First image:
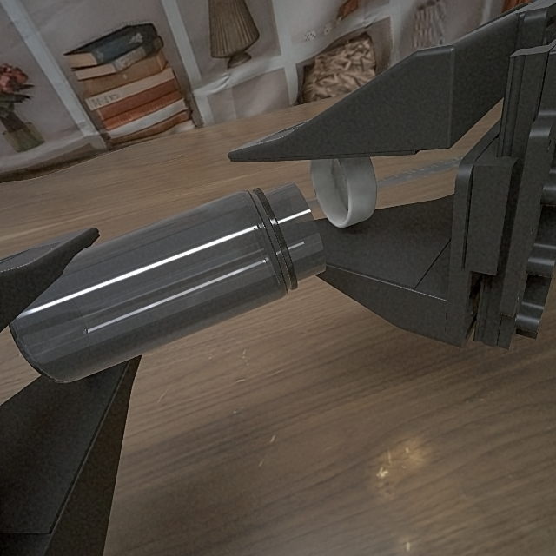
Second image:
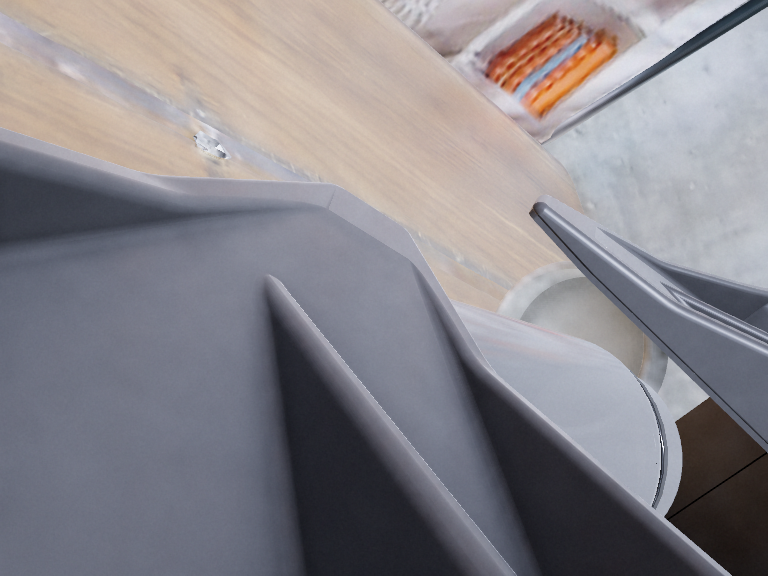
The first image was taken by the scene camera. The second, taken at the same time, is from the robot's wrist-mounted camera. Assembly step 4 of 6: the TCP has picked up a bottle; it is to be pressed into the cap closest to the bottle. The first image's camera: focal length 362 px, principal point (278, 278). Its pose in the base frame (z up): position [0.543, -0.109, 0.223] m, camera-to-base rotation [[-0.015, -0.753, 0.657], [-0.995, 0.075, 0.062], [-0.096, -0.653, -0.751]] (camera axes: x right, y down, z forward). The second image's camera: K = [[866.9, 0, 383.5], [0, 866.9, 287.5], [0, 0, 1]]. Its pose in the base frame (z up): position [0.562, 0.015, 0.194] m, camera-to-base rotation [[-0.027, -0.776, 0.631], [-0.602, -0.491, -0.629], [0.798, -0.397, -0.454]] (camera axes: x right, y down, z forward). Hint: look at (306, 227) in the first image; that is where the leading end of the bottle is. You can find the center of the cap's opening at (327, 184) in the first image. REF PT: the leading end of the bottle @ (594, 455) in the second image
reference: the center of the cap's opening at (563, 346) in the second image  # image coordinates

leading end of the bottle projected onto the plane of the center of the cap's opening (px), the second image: (633, 458)
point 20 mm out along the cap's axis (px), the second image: (520, 331)
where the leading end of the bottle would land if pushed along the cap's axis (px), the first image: (361, 208)
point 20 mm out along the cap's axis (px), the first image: (279, 200)
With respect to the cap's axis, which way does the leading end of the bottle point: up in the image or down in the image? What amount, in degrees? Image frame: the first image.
2.2 degrees up
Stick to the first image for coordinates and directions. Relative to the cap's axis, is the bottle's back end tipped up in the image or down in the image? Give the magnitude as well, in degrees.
2.2 degrees down
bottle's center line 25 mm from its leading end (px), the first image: (233, 255)
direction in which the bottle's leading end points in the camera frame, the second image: [0.64, 0.19, 0.74]
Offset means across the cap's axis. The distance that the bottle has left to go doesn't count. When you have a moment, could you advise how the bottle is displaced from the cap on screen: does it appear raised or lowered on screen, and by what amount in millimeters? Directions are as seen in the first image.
Lowered, 12 mm
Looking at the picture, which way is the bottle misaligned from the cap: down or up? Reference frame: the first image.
Down
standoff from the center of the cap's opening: 20 mm
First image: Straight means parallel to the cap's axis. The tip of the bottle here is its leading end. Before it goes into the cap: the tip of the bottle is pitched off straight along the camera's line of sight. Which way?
Toward the lens
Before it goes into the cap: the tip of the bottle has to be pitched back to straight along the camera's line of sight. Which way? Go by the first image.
Away from the lens
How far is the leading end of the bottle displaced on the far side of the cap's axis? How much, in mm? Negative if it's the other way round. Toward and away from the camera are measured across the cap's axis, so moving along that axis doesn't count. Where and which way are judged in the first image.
-23
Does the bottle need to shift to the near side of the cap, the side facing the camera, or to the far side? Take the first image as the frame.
far
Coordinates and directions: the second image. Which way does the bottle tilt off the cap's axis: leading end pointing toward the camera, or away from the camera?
toward
